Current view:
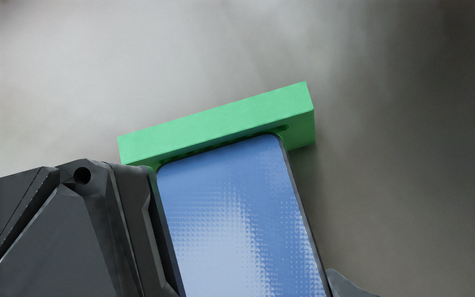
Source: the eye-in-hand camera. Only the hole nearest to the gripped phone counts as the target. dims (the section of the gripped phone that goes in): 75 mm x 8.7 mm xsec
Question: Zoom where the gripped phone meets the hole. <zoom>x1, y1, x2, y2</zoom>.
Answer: <zoom>80, 27, 350, 297</zoom>
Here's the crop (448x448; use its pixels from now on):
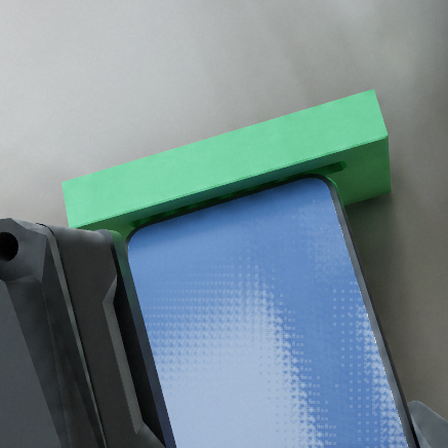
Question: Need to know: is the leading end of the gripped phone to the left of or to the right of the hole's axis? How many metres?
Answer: 0.004 m left
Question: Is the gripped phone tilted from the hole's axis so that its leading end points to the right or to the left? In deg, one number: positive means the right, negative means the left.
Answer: 2
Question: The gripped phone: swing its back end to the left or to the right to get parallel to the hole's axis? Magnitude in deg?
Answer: 2° right
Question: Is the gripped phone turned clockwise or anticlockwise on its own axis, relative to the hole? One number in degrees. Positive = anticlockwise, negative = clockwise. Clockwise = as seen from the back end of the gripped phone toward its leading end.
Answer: -1
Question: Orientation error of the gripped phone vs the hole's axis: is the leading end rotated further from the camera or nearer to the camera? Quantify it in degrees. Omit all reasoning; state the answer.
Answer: 24° further
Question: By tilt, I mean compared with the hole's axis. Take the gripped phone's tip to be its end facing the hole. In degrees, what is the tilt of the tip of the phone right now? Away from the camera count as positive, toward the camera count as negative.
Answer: +24°
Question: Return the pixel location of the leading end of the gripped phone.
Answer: [227, 203]
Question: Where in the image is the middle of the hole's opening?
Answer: [236, 196]
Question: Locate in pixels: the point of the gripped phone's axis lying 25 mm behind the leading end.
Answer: [237, 262]
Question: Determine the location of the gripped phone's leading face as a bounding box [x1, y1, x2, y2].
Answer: [135, 170, 321, 233]
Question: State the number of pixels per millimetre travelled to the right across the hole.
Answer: 2.9
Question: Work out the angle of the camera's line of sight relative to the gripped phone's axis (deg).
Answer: 50
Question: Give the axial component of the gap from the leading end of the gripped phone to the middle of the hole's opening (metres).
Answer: 0.002
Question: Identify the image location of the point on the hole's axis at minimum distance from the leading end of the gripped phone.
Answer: [237, 200]
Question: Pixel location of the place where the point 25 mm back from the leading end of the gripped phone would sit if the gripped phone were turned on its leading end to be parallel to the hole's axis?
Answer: [243, 274]
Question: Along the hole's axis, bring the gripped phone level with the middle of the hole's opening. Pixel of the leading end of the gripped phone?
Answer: [226, 198]
